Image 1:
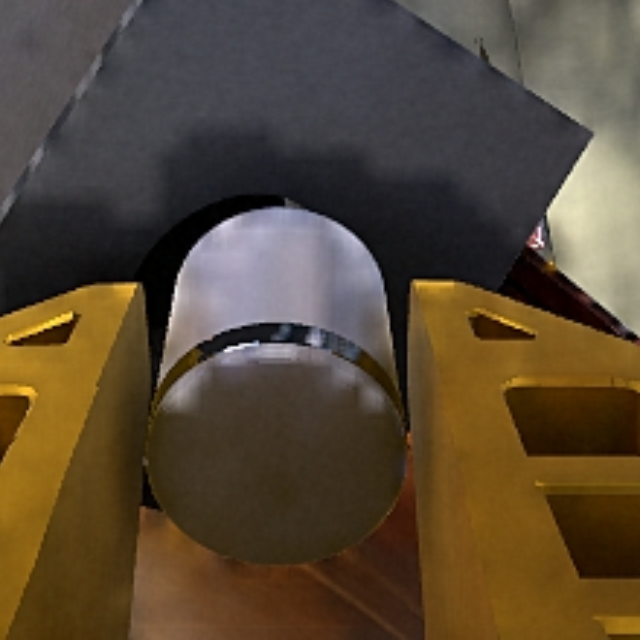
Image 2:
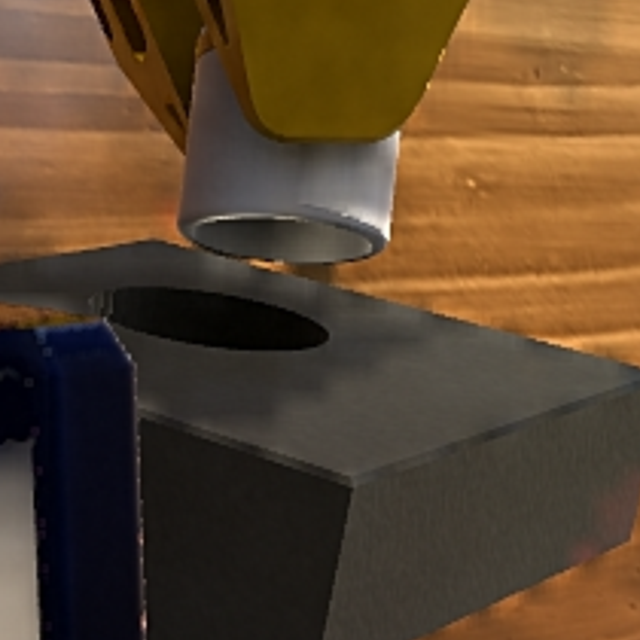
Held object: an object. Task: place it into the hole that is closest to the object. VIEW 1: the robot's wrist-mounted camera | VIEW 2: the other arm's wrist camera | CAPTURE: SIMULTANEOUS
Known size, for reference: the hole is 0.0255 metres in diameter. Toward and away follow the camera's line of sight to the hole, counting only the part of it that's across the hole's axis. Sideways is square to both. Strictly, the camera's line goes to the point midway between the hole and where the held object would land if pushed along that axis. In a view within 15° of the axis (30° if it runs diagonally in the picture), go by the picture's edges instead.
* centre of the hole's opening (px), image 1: [232, 297]
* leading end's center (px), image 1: [279, 296]
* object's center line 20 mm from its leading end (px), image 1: [276, 446]
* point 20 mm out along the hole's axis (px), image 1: [310, 416]
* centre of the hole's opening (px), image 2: [207, 317]
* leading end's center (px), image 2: [280, 240]
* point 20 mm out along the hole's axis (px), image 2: [239, 132]
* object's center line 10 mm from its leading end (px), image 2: [291, 148]
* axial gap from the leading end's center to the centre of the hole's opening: 9.5 mm
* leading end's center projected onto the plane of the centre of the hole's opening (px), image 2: [264, 328]
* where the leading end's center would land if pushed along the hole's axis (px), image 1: [244, 248]
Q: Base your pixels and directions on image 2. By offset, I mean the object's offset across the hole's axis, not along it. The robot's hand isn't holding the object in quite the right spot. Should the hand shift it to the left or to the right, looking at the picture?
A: It should shift it to the left.
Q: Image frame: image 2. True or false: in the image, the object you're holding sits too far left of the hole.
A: False
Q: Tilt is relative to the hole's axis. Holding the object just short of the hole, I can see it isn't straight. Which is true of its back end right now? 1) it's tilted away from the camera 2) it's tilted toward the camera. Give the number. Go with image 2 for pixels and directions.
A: 1
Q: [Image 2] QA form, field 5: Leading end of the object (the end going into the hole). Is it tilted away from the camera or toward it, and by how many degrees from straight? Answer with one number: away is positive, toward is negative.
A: -25°
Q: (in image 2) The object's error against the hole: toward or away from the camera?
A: Toward
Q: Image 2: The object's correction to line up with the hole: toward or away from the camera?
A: Away
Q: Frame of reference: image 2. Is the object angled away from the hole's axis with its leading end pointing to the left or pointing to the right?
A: right
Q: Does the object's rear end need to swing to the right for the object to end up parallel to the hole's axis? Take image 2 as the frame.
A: yes
